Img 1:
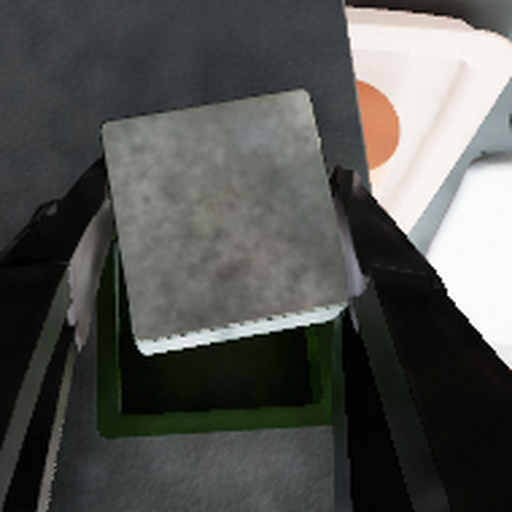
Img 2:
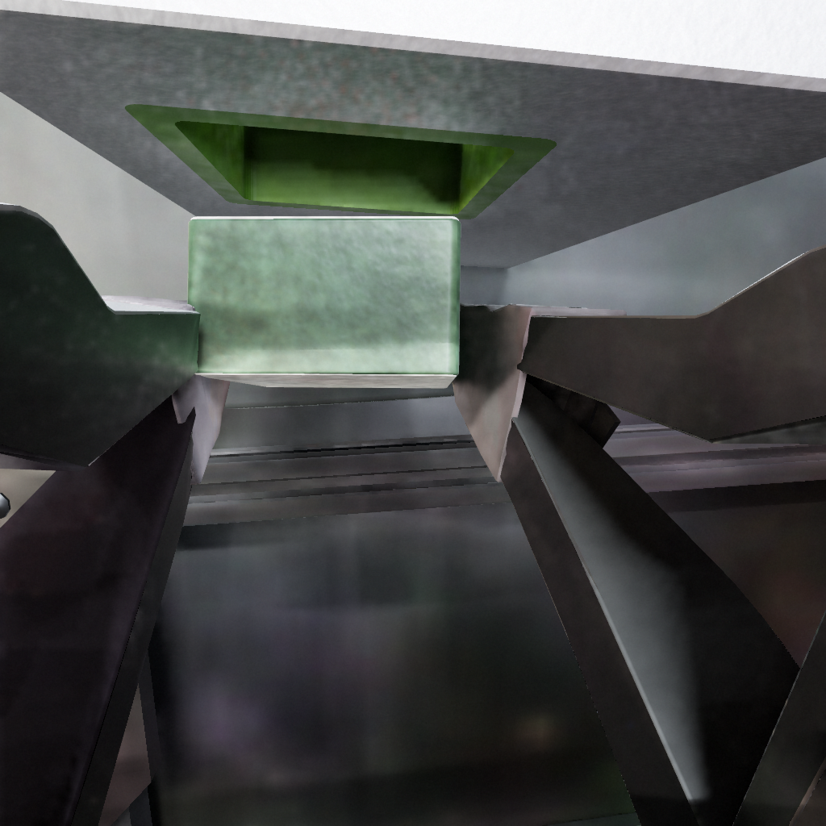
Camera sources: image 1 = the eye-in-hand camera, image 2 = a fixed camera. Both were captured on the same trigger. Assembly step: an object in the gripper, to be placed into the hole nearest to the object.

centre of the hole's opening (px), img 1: [214, 306]
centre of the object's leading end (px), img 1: [219, 236]
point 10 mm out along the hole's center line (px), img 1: [217, 290]
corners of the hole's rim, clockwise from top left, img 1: [114, 216], [302, 208], [324, 404], [117, 416]
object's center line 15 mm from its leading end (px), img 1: [222, 218]
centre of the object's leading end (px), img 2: [344, 254]
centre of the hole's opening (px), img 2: [352, 180]
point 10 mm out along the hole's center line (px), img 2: [350, 252]
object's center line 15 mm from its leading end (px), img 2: [343, 345]
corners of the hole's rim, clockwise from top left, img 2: [169, 119], [518, 148], [457, 214], [245, 200]
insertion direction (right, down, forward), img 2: [0.05, -0.99, -0.16]
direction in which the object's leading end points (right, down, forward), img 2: [0.01, -1.00, 0.00]
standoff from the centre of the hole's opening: 9 mm
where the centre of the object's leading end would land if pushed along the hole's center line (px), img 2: [345, 196]
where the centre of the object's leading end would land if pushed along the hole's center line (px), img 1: [217, 253]

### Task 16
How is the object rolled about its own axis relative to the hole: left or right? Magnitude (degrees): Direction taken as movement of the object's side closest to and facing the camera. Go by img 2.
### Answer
7 deg left

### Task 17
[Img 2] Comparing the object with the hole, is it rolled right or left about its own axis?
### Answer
left

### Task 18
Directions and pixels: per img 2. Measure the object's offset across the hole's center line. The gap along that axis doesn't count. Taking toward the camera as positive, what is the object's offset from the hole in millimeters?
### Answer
-11 mm

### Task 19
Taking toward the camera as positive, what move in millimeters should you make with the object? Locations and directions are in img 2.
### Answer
11 mm

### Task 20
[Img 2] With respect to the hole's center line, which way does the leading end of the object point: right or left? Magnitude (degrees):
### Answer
1 deg left

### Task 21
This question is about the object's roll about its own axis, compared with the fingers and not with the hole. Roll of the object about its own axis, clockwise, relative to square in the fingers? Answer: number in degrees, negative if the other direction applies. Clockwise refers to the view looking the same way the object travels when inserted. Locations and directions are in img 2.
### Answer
-14

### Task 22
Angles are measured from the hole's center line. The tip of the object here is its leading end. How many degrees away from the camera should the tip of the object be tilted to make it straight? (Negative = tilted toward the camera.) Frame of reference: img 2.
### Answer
-9°

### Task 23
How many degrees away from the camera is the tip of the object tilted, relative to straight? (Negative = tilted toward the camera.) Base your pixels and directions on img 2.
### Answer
9°
